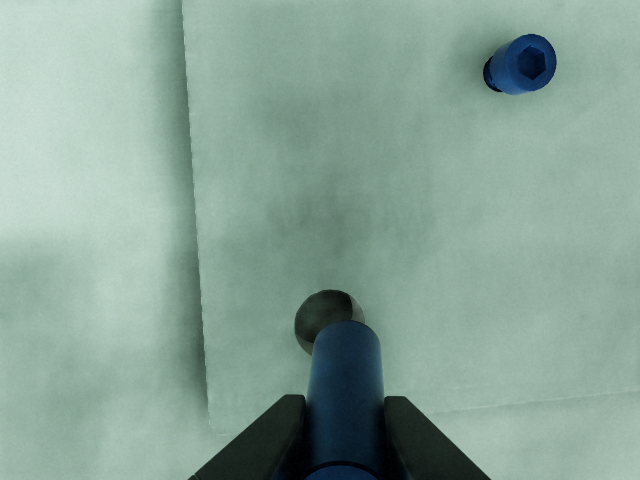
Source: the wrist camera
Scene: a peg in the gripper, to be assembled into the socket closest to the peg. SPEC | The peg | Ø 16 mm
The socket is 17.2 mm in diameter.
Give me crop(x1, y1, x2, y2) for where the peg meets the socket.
crop(170, 200, 450, 480)
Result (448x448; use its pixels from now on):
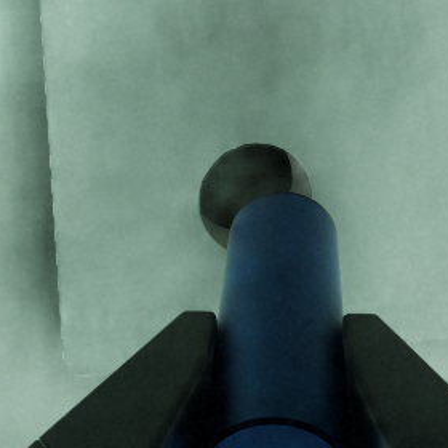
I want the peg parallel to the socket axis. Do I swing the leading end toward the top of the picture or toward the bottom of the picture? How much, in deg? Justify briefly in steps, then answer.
Leading end at [283, 238]
30 mm back along its center line: [279, 365]
If it were straight, that would be at [335, 312]
The difference has a component of 54.4 px toward the bottom of the picture
At about 8.2 px/mm, that's 54.4 / 8.2 = 6.6 mm
Its tail end leans asin(6.6 / 30) = 13° that way, so its leading end points toward the top of the picture
So: 13 deg down
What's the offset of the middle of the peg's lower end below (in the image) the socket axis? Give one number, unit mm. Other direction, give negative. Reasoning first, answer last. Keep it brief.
Leading end at [283, 238], socket at [255, 199]
Gap along the axis ≈ 4.9 mm
Pushed straight in, it lands at [276, 229]
Its miss has a component of 30.6 px toward the bottom of the picture
Scale that way ≈ 6.43 px/mm
Offset = 30.6 / 6.43 = 4.8 mm
So: +4.8
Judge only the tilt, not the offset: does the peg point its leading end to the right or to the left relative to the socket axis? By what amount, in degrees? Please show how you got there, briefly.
Leading end at [283, 238]
30 mm back along its center line: [279, 365]
If it were straight, that would be at [335, 312]
The difference has a component of 53.3 px to the left
At about 8.33 px/mm, that's 53.3 / 8.33 = 6.4 mm
Its tail end leans asin(6.4 / 30) = 12° that way, so its leading end points to the right
So: 12 deg right
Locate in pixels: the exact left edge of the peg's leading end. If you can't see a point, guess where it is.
[229, 235]
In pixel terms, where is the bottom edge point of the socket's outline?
[255, 255]
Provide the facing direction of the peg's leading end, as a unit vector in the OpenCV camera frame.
[0.06, -0.33, 0.94]
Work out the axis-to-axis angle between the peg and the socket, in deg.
18
